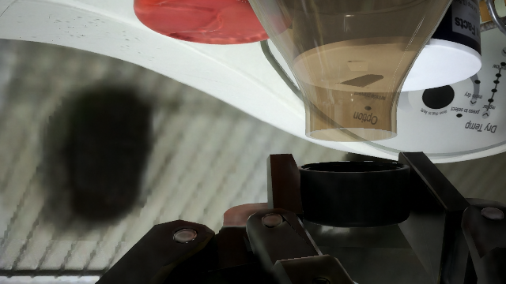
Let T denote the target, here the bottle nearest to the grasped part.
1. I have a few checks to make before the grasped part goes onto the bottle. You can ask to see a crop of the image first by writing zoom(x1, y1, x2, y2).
zoom(250, 100, 430, 280)
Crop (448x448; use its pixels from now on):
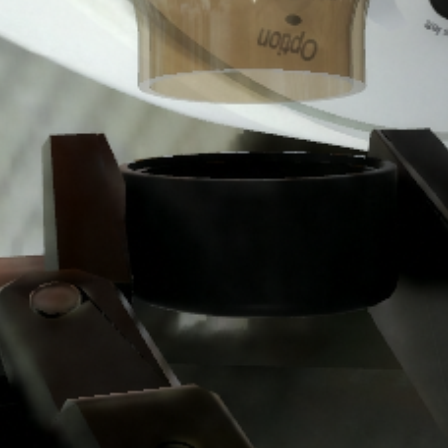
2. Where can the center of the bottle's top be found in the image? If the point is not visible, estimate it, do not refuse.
[251, 88]
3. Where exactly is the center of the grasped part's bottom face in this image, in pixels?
[254, 164]
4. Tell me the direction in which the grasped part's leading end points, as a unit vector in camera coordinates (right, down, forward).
[-0.03, -1.00, -0.06]
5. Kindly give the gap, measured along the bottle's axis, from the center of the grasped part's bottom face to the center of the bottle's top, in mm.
10.0
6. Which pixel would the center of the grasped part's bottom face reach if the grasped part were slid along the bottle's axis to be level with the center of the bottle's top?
[255, 73]
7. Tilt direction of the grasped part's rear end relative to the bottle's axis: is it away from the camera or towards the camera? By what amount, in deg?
12° away
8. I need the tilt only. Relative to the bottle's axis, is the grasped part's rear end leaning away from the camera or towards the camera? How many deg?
12° away
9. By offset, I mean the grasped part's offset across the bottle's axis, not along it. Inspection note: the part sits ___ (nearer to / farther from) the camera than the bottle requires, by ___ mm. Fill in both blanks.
Nearer to, 11.0 mm
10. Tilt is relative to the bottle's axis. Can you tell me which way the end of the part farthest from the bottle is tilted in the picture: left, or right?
Right
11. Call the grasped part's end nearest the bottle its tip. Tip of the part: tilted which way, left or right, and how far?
2° to the left
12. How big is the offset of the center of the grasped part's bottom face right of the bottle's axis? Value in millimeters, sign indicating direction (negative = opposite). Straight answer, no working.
0.4
